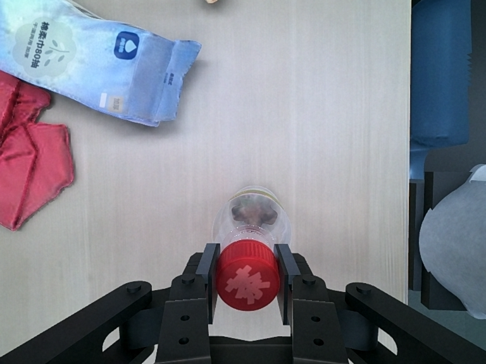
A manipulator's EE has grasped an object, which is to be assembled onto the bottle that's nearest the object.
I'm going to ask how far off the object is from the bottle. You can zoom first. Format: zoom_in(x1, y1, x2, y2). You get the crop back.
zoom_in(180, 200, 300, 320)
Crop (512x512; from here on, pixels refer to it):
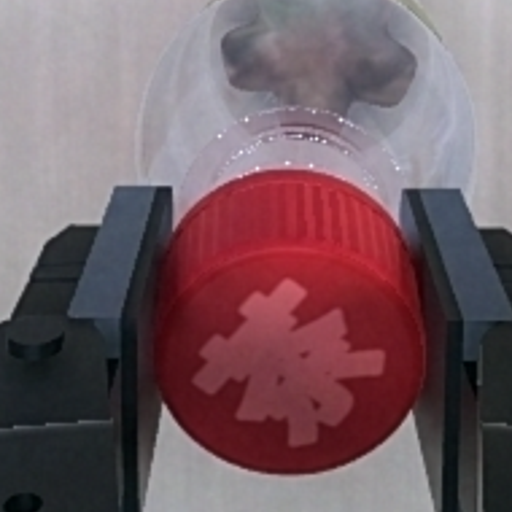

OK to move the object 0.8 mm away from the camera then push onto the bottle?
Not yet. Tilt the object's tail end 5 degrees left and 13 degrees toward the camera, pivoting on its leading end. Then make that move, and push it straight on.
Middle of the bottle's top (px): (290, 259)
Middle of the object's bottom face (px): (287, 282)
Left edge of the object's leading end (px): (161, 267)
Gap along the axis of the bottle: 11.2 mm
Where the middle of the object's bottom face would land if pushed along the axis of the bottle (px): (291, 253)
